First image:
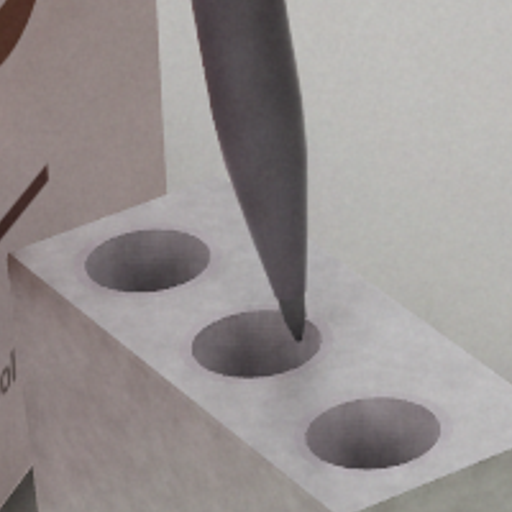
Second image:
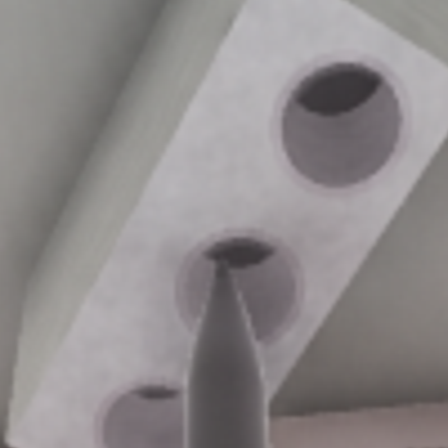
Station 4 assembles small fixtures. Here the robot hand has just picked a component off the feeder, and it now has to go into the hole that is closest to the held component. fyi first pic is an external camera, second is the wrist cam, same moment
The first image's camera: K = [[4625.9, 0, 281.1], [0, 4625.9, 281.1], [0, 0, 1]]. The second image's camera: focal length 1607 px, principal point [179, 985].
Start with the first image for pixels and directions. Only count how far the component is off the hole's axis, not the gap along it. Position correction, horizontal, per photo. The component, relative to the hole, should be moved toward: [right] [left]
Left
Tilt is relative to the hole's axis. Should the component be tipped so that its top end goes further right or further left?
right
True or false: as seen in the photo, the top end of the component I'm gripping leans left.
True
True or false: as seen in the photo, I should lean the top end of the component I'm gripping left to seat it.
False
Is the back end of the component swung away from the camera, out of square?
Yes
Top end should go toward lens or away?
toward
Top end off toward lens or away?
away
